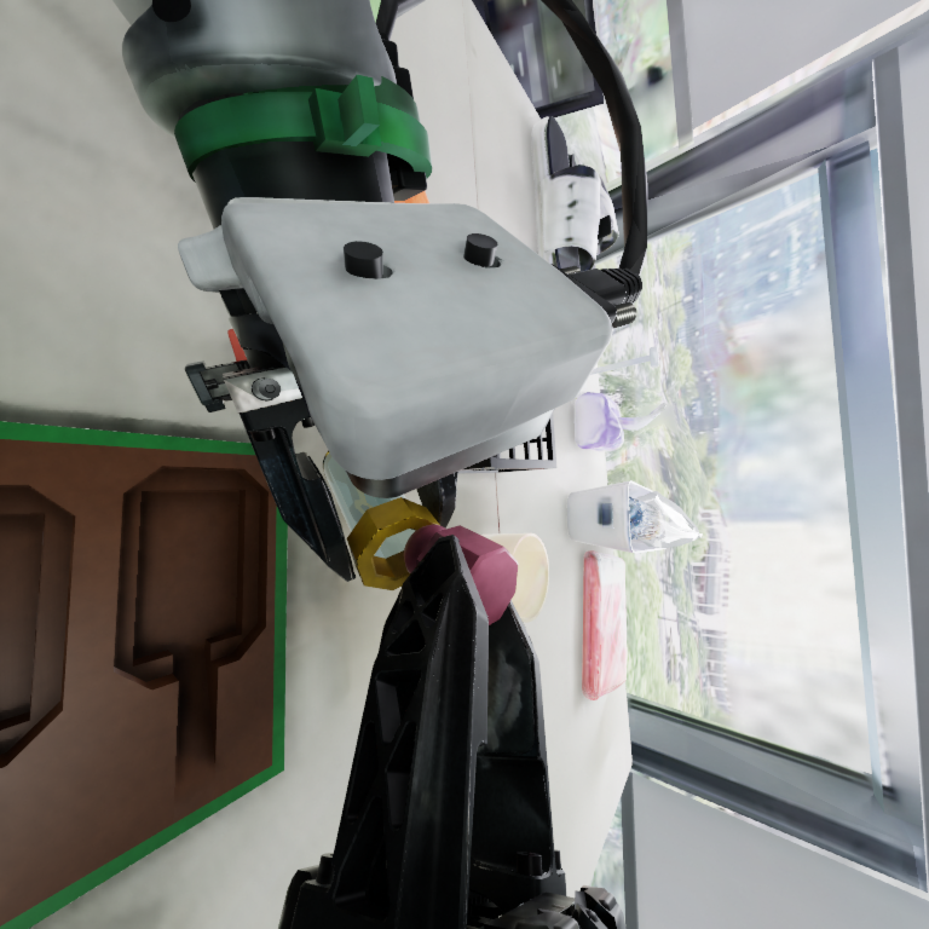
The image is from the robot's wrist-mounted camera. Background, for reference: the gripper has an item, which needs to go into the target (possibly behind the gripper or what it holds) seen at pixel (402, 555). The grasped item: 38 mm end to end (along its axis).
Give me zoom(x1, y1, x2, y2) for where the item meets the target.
zoom(290, 490, 510, 710)
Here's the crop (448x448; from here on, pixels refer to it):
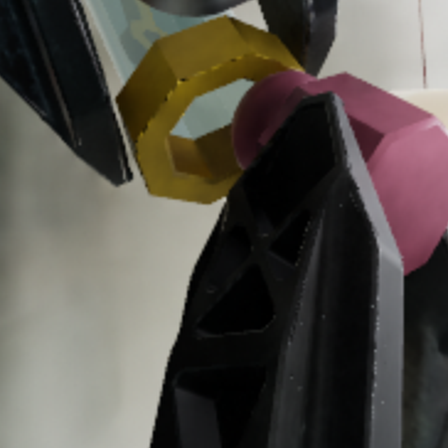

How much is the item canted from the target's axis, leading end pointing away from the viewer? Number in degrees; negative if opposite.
8

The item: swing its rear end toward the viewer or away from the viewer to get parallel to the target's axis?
away

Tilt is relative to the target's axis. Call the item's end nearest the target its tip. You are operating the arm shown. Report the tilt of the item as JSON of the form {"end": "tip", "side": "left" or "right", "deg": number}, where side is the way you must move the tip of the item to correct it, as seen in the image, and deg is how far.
{"end": "tip", "side": "right", "deg": 15}

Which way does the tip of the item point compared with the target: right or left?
Left

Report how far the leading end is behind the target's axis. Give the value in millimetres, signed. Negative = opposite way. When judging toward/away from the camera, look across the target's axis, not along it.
-0.4

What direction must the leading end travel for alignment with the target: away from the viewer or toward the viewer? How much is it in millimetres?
away, 0.4 mm

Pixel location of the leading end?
x=270, y=117

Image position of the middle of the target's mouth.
x=229, y=133

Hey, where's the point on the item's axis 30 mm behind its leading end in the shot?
x=375, y=184

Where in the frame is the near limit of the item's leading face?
x=248, y=84

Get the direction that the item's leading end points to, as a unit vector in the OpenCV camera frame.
[-0.66, -0.19, 0.72]

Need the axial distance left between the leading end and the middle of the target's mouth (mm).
3.1 mm

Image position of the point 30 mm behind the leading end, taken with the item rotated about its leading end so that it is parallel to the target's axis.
x=346, y=231

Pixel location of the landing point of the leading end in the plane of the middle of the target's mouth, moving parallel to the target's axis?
x=264, y=108
